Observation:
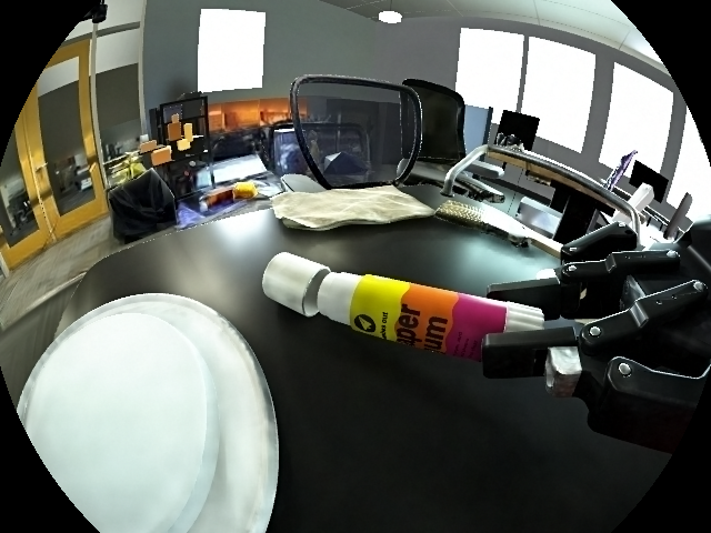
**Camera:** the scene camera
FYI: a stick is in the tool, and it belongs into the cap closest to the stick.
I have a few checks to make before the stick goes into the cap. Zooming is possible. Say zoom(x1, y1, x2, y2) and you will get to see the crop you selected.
zoom(240, 220, 480, 460)
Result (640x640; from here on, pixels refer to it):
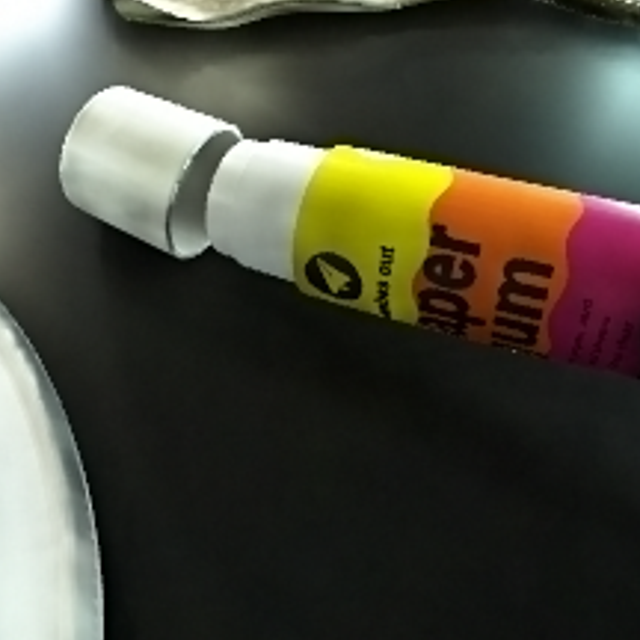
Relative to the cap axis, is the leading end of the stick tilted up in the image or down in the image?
Down
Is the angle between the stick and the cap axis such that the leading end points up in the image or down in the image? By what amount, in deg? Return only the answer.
Down, 6°
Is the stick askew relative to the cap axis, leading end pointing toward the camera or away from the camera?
Away
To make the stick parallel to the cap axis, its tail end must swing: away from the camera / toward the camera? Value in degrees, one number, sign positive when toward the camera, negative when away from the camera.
-6
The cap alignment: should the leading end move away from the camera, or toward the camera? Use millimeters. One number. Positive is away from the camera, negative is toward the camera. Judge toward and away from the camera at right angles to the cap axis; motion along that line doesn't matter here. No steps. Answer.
2
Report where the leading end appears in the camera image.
(236, 197)
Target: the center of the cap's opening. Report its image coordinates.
(208, 193)
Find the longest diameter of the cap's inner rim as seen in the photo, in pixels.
132 px
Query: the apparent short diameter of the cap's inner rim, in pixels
57 px
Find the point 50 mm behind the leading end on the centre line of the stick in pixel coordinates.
(476, 256)
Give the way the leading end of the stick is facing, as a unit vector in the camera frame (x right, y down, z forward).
[-0.89, -0.18, 0.41]
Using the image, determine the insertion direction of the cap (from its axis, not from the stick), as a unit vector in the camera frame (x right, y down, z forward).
[-0.89, -0.31, 0.34]
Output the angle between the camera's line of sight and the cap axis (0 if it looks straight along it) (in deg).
64°
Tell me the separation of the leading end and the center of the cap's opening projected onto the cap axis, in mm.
7 mm
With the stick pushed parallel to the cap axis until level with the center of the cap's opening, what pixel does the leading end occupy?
(207, 185)
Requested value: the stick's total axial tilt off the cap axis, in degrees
9°
